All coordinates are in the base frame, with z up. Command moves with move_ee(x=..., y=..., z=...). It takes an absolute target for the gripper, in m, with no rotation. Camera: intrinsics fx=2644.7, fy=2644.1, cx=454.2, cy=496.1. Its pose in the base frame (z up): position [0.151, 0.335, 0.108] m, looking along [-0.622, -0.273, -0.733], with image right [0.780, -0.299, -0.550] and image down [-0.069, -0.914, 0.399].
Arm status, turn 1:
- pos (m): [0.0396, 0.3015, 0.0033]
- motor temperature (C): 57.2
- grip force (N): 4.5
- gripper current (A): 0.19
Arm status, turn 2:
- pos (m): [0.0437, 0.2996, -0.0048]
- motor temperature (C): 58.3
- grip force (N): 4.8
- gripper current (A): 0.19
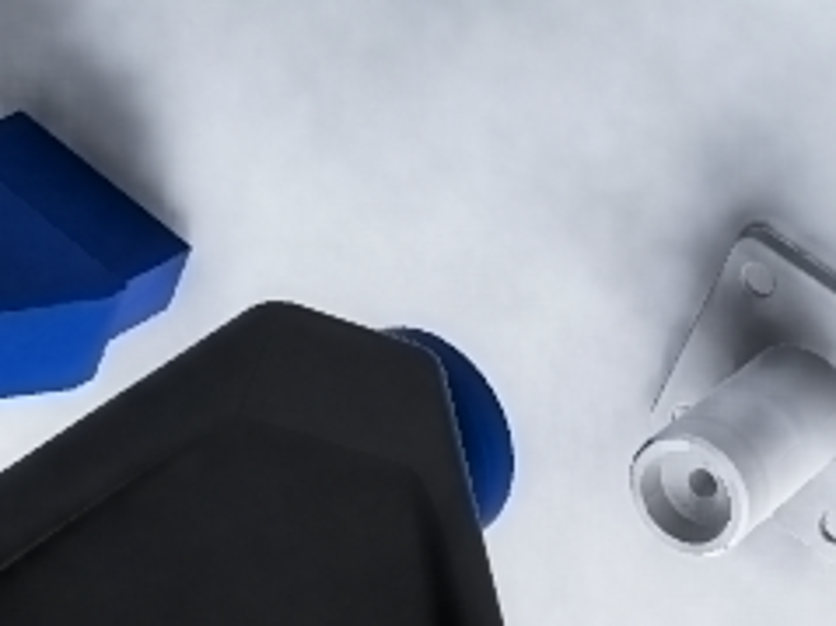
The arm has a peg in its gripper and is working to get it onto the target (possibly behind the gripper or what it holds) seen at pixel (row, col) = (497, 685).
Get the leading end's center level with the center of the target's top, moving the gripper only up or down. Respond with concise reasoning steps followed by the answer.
Now at [0.0437, 0.2996, -0.0048]
Move by [0.0000, 0.0000, -0.0050]
x: 0.0437 + 0.0000 = 0.0437
y: 0.2996 + 0.0000 = 0.2996
z: -0.0048 - 0.0050 = -0.0098
=> move_ee(x=0.0437, y=0.2996, z=-0.0098)
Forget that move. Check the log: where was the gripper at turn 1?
[0.0396, 0.3015, 0.0033]
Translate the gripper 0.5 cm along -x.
move_ee(x=0.0387, y=0.2996, z=-0.0048)
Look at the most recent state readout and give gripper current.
0.19 A
